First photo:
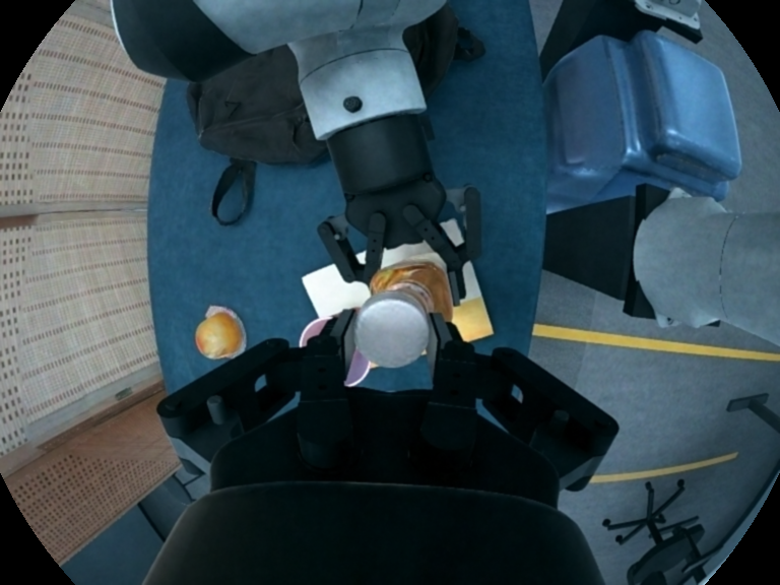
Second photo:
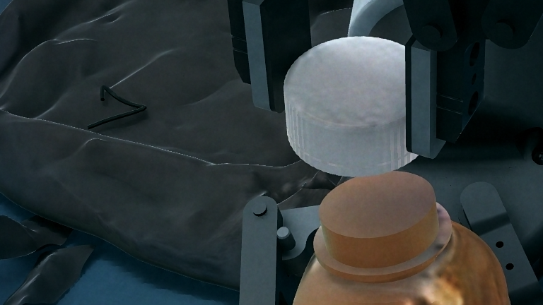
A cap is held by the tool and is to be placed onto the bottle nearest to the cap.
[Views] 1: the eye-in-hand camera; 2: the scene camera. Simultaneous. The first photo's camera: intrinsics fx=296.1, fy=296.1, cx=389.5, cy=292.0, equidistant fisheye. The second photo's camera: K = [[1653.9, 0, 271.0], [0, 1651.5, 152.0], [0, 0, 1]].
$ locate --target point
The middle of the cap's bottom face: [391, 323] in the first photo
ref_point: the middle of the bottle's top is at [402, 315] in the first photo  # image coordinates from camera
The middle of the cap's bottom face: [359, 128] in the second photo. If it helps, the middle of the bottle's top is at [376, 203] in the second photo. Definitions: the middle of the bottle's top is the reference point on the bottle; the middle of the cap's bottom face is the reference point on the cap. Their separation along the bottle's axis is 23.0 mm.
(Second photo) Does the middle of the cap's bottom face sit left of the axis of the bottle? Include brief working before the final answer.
Leading end at [359, 128], bottle at [376, 203]
Gap along the axis ≈ 23.0 mm
Pushed straight on, it lands at [373, 199]
Its miss has a component of 2.6 px left
Scale that way ≈ 3.66 px/mm
Offset = 2.6 / 3.66 = 0.7 mm
=> Yes
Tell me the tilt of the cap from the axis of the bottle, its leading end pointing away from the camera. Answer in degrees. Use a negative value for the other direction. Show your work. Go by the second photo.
Leading end at [359, 128]
10 mm back along its center line: [358, 99]
If it were straight, that would be at [353, 96]
The difference has a component of 3.4 px toward the camera
At about 1.89 px/mm, that's 3.4 / 1.89 = 1.8 mm
Its tail end leans asin(1.8 / 10) = 10° that way, so its leading end points away from the camera
=> 10
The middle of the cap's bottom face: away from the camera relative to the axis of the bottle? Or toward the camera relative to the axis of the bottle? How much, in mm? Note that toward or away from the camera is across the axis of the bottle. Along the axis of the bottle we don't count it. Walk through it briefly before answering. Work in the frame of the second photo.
The second photo: leading end at [359, 128], bottle at [376, 203]
The first photo: leading end at [391, 323], bottle at [402, 315]
Let g be the gap along the axis, d the offset away from the second photo's camera, and s the offset to the right in the second photo
s ≈ -0.7 mm
In the second photo it looks 20.5 mm out along the axis: 0.83 g + 0.55 d = 20.5
In the first photo it looks -2.4 mm across the axis (right is positive): -0.88 d + 0.47 s = -2.4
Solving: g = 23.1 mm, d = 2.4 mm
=> Away, 2.4 mm
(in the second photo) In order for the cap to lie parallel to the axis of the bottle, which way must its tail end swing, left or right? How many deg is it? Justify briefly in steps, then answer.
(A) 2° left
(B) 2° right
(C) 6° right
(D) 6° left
Leading end at [359, 128]
10 mm back along its center line: [358, 99]
If it were straight, that would be at [353, 96]
The difference has a component of 4.3 px right
At about 3.8 px/mm, that's 4.3 / 3.8 = 1.1 mm
Its tail end leans asin(1.1 / 10) = 6° that way, so its leading end points left
=> D
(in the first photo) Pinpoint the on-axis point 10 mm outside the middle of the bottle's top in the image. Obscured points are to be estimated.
[399, 320]
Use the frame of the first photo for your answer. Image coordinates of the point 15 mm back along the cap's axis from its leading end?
[391, 334]
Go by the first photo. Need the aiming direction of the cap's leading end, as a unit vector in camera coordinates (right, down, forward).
[0.02, -0.28, 0.96]
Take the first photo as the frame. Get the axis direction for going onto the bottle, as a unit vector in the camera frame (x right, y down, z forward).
[0.21, -0.18, 0.96]
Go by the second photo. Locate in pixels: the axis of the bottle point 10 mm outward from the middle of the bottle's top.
[370, 173]
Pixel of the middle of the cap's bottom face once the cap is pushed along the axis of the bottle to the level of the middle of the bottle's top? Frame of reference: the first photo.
[399, 313]
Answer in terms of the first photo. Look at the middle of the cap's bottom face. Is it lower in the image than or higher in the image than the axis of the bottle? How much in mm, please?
Higher, 1.7 mm
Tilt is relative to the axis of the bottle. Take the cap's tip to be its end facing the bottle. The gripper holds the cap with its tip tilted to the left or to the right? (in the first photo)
The tip is tilted to the left.
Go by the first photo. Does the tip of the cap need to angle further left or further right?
Further right
